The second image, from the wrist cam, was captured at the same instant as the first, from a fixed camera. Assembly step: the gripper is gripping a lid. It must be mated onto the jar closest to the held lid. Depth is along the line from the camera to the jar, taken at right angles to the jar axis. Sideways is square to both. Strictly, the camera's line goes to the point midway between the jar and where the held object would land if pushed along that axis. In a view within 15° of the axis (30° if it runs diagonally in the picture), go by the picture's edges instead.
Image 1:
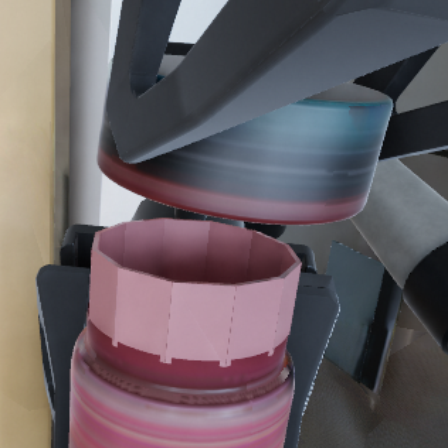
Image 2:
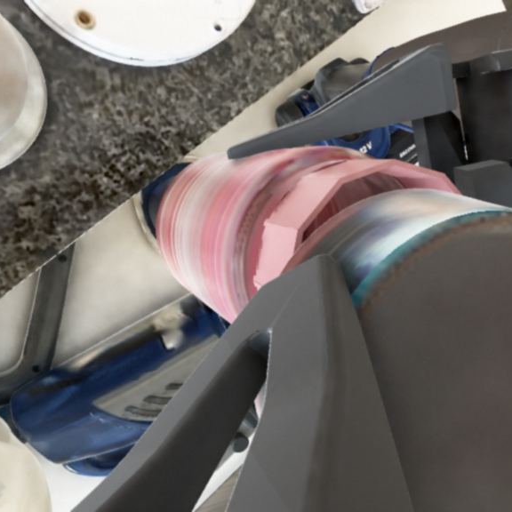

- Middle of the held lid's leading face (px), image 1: (227, 180)
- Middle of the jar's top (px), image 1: (194, 245)
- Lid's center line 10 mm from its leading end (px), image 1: (235, 140)
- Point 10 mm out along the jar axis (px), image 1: (197, 211)
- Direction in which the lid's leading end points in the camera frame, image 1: [-0.13, 0.90, 0.41]
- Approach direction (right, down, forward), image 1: [-0.07, 0.94, 0.35]
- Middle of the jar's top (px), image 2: (398, 278)
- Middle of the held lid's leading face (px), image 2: (404, 344)
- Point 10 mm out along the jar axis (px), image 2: (421, 286)
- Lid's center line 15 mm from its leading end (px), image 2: (444, 372)
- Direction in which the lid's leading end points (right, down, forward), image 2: [-0.50, -0.22, 0.84]
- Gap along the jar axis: 22.1 mm
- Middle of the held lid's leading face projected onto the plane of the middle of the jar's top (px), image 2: (353, 320)
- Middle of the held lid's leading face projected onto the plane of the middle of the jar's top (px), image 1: (216, 264)

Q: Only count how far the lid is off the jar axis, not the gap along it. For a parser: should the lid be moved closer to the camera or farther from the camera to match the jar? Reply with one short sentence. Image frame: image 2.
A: It should be moved farther from the camera.

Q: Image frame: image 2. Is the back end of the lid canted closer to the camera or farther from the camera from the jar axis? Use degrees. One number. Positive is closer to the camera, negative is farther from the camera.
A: 1

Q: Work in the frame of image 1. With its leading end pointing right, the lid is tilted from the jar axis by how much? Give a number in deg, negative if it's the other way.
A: -4

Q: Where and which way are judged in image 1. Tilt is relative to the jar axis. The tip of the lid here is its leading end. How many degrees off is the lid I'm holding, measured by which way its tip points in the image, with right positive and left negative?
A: -4°
